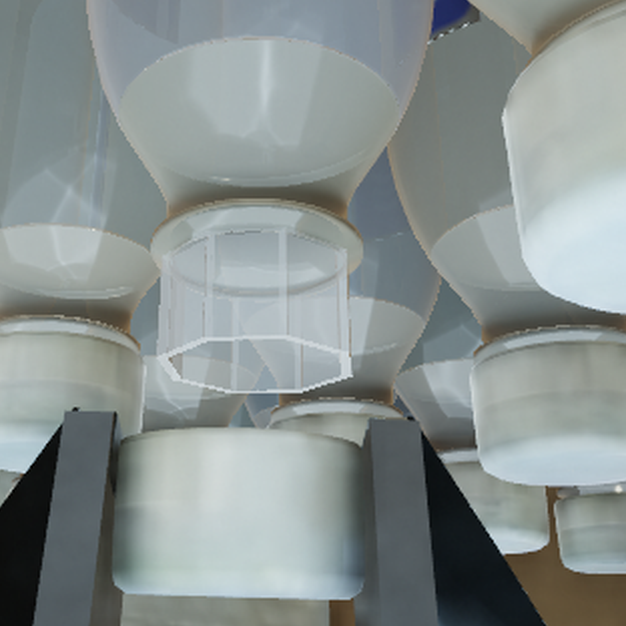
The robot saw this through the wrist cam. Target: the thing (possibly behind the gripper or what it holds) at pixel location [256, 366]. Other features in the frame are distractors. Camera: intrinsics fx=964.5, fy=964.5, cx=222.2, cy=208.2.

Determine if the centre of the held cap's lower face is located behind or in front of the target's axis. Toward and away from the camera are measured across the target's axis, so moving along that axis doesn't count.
behind
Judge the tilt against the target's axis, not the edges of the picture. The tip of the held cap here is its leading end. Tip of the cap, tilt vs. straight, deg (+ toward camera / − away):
4.6°
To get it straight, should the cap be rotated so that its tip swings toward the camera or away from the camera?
Away from the camera
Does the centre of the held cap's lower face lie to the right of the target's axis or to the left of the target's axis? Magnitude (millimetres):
left, 2 mm
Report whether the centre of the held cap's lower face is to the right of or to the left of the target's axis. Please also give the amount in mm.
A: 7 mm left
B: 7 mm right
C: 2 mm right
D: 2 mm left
D
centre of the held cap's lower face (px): (240, 447)
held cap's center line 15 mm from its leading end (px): (237, 569)
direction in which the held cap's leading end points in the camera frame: [0.03, -0.93, 0.37]
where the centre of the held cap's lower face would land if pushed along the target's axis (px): (241, 372)
